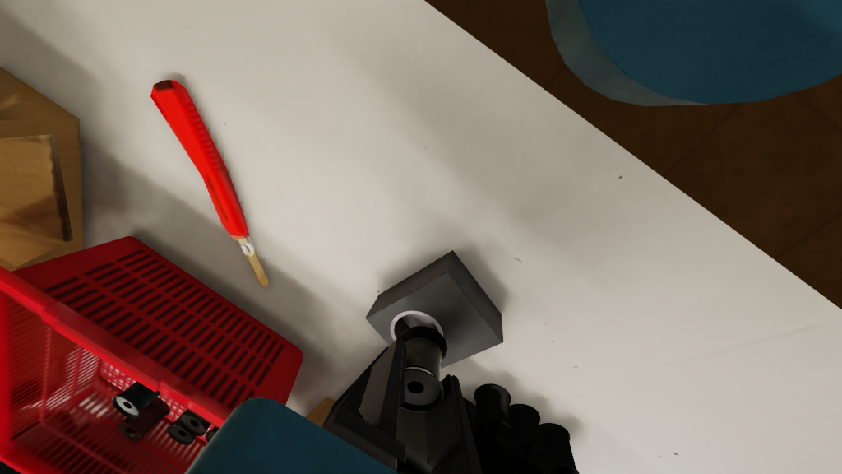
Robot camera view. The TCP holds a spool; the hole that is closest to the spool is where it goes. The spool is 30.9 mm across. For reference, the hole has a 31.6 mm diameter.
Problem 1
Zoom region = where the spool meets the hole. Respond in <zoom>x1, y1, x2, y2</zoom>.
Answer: <zoom>350, 270, 490, 410</zoom>
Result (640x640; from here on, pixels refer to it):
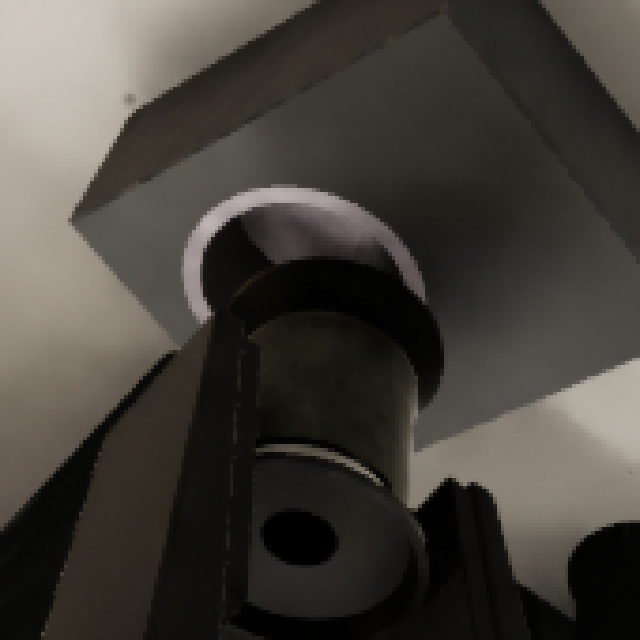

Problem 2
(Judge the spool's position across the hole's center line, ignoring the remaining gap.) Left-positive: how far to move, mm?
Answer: 6.3 mm

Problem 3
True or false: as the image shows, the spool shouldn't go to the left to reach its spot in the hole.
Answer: False

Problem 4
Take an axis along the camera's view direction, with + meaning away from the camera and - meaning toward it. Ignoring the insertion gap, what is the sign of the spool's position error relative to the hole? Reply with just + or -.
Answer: -

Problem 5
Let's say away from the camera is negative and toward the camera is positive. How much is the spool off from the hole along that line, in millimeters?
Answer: +4.9 mm

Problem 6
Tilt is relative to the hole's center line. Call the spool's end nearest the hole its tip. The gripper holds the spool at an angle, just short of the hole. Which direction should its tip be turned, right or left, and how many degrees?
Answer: Right, 4 degrees

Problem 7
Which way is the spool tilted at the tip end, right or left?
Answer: Left
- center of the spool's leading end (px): (332, 347)
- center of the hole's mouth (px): (302, 290)
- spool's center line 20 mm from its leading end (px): (312, 463)
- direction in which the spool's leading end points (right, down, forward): [0.13, -0.40, 0.91]
